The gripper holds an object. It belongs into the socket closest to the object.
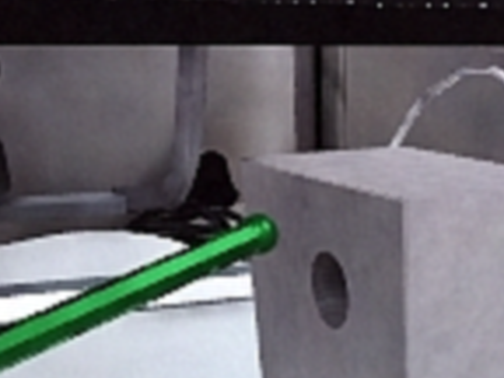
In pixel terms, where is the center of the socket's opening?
(329, 290)
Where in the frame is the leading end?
(273, 227)
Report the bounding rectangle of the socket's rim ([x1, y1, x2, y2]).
[311, 250, 348, 328]
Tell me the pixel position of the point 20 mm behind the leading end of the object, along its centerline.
(159, 278)
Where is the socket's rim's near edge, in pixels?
(347, 289)
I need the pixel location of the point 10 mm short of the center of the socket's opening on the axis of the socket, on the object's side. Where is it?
(266, 300)
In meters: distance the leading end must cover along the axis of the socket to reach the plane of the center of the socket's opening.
0.006 m
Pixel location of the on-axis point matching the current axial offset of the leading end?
(291, 296)
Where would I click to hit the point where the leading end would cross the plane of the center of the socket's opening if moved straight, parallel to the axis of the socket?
(312, 223)
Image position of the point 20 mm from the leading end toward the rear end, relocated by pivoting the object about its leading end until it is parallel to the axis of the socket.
(132, 243)
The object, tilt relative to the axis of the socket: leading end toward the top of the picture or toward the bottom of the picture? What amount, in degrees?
14° up
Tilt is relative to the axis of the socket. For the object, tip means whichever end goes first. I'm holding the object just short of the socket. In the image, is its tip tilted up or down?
Up
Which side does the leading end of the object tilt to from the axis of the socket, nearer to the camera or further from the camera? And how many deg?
13° further
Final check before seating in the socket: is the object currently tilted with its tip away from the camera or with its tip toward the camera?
It is tilted with its tip 13° away from the camera.
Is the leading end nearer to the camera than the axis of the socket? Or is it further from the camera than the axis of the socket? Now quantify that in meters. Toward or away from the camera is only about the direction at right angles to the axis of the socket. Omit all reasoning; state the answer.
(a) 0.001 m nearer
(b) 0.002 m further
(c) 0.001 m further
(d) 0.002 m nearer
b
